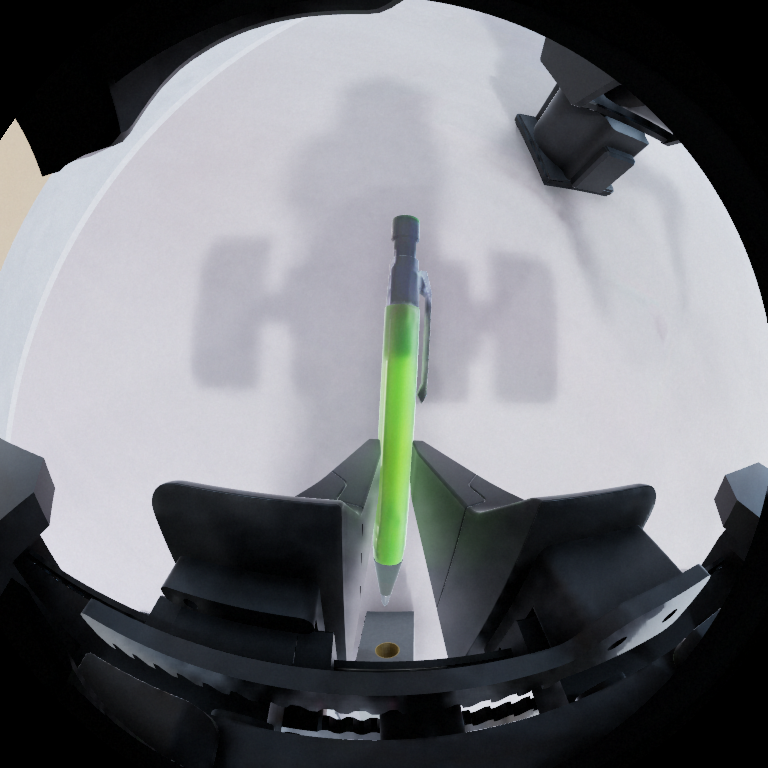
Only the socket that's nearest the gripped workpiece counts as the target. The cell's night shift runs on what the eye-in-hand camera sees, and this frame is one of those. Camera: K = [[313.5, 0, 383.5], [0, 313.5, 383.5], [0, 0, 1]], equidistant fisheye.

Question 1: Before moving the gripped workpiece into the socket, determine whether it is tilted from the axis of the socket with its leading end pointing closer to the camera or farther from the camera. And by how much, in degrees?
2° farther
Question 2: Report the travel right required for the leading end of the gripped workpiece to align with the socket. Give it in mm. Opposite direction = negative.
-0.6
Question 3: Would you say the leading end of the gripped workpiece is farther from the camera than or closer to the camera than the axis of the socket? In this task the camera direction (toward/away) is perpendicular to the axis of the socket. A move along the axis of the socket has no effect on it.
Closer
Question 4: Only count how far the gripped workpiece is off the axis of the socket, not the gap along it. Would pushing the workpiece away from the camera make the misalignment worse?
No
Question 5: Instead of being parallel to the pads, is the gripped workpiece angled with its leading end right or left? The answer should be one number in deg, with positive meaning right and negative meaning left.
0
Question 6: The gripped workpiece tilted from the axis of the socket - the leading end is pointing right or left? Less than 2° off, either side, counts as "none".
Left
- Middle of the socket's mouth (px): (387, 650)
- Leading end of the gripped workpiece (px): (384, 606)
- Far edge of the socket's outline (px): (386, 642)
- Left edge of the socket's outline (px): (375, 650)
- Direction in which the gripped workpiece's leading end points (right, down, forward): [-0.05, 1.00, 0.01]
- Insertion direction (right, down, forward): [0.06, 1.00, -0.03]
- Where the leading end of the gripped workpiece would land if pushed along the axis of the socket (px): (388, 653)
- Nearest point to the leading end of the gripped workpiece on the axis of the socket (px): (383, 603)
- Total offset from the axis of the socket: 2.6 mm
